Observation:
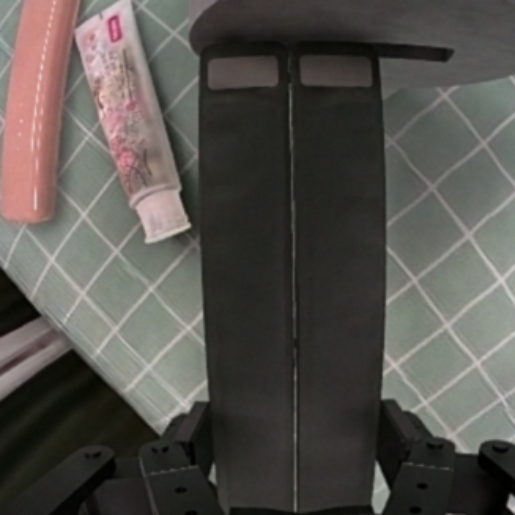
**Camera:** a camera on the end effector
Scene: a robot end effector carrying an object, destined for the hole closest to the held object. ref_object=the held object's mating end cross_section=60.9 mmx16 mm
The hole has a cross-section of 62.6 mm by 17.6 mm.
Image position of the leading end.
x=288, y=48
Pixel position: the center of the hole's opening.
x=369, y=50
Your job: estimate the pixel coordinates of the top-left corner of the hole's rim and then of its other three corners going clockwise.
x=281, y=43, x=458, y=49, x=446, y=62, x=287, y=57
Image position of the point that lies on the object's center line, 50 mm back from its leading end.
x=292, y=184
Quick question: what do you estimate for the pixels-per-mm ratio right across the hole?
2.7
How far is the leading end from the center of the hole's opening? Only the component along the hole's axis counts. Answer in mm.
2.6 mm
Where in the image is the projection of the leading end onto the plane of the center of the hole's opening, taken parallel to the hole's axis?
x=288, y=42
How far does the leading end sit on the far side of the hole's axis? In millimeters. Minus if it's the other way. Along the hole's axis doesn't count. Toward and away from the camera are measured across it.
-9.3
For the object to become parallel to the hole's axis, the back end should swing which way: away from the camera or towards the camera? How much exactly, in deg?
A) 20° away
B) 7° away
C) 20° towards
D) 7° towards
B
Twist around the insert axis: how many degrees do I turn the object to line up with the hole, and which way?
8°, counterclockwise
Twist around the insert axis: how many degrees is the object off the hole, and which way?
8°, clockwise
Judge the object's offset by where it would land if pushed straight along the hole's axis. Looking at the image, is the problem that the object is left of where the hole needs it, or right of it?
It's left of it.
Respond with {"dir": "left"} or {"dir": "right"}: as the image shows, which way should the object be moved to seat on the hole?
{"dir": "right"}
